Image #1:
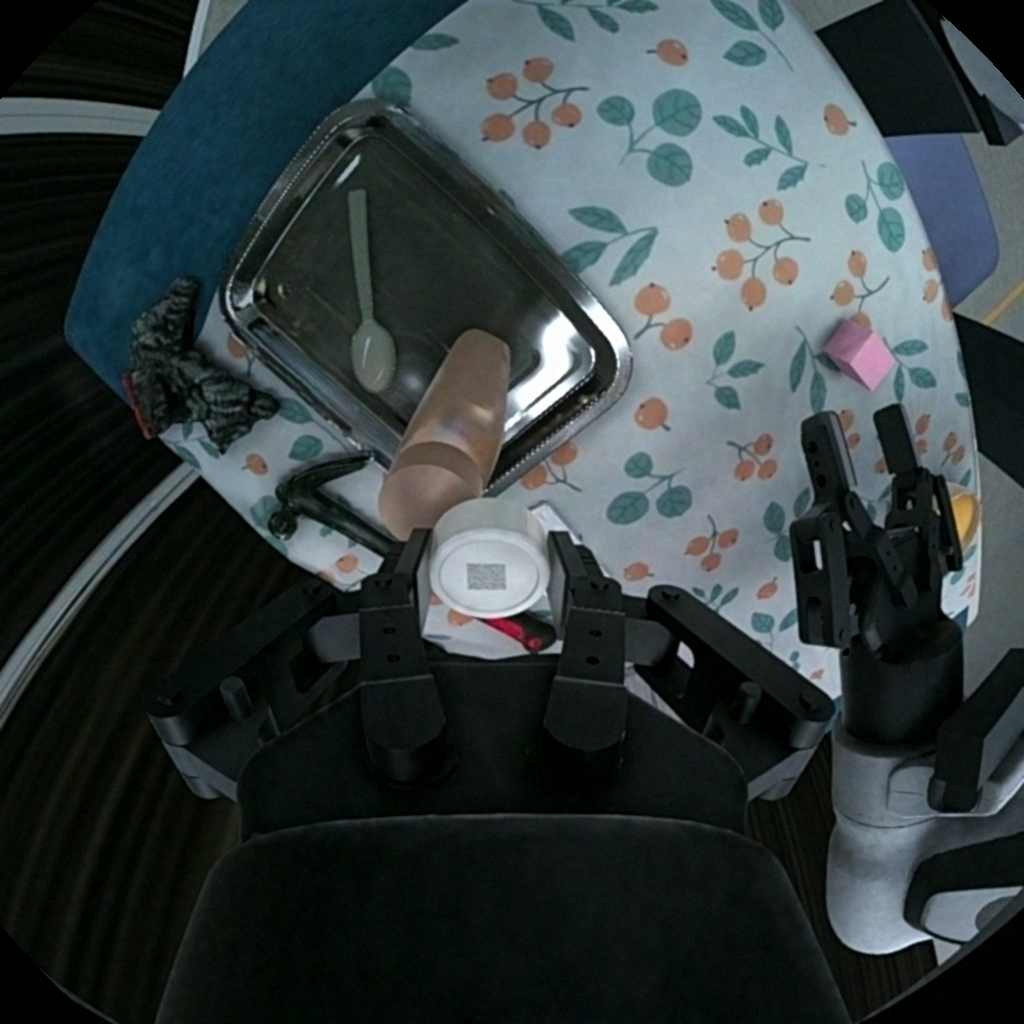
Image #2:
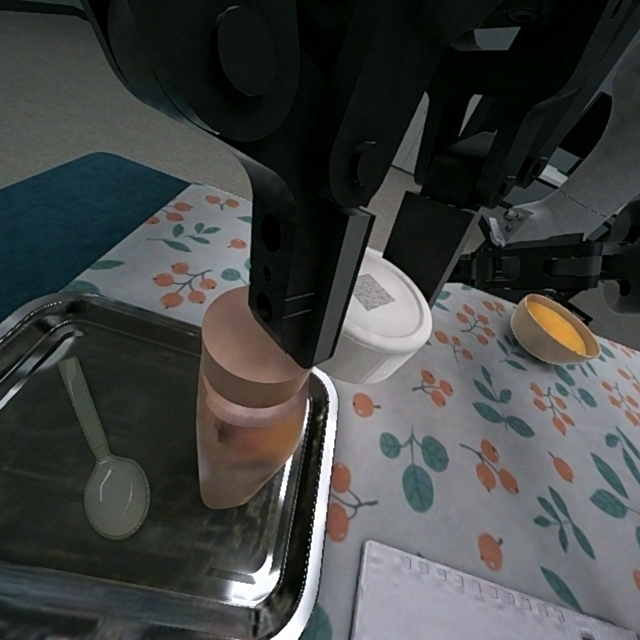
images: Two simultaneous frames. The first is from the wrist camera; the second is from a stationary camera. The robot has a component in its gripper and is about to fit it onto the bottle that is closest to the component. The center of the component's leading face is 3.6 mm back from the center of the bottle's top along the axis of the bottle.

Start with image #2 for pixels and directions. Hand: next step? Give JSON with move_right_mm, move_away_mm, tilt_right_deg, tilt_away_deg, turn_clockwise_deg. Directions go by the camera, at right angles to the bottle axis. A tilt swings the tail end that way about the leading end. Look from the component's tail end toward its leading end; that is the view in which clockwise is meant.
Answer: {"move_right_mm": -22.4, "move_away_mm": -11.1, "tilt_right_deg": -3, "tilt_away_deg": -2, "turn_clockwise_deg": 0}
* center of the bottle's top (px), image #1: [427, 510]
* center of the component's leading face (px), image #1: [489, 544]
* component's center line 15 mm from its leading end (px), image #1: [489, 573]
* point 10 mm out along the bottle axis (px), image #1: [422, 527]
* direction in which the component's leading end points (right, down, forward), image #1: [-0.04, -0.58, 0.81]
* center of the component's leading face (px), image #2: [345, 326]
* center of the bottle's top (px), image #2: [267, 327]
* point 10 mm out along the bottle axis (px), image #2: [273, 306]
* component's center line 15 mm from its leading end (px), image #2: [367, 296]
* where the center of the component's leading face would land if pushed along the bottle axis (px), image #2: [341, 333]
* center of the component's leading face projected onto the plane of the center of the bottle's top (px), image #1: [489, 538]
